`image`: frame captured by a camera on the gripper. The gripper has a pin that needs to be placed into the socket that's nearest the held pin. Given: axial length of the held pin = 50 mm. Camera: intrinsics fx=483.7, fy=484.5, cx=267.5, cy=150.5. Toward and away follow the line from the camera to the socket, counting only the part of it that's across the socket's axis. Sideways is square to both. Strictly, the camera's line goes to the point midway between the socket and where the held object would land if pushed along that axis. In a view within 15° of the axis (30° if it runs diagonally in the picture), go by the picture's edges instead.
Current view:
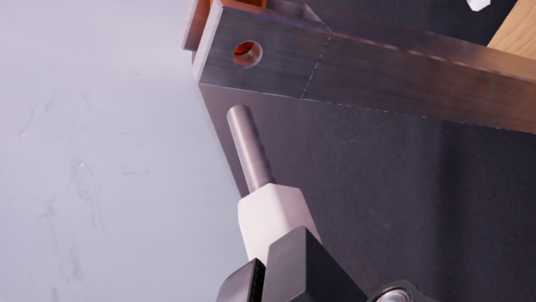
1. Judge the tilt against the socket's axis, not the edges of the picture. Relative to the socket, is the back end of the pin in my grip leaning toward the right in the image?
No
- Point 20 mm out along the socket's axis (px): (276, 103)
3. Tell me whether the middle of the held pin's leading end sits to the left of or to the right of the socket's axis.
Left
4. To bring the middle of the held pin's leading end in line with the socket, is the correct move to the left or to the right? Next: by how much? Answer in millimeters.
8 mm right
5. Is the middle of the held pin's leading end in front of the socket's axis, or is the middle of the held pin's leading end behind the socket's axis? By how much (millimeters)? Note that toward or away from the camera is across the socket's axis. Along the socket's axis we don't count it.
8 mm behind
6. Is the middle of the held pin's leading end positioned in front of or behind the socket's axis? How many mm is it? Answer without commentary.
8 mm behind
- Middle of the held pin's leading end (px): (238, 111)
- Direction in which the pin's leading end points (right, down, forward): [-0.26, -0.71, 0.66]
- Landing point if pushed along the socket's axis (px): (230, 96)
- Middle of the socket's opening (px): (247, 54)
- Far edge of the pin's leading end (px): (243, 119)
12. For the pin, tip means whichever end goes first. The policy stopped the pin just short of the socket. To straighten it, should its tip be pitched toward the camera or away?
Its tip should be pitched away from the camera.
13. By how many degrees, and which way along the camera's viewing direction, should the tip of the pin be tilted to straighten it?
2.2° away from the camera
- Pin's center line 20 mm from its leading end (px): (258, 173)
